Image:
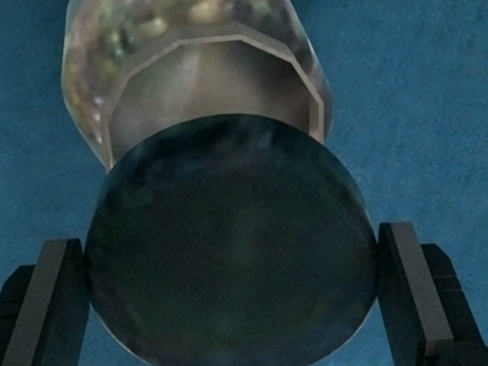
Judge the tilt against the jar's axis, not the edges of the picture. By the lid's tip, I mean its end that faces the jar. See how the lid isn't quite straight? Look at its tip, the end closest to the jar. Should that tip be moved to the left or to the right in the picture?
Left
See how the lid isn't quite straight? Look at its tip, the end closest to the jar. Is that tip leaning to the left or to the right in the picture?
Right
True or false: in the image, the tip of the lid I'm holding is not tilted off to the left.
True
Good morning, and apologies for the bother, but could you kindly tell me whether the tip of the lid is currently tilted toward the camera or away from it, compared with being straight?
Toward
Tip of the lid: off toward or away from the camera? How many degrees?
Toward, 2°
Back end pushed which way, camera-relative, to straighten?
Toward the camera.
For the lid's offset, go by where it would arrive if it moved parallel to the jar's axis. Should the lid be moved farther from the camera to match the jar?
No
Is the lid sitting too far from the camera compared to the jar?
Yes
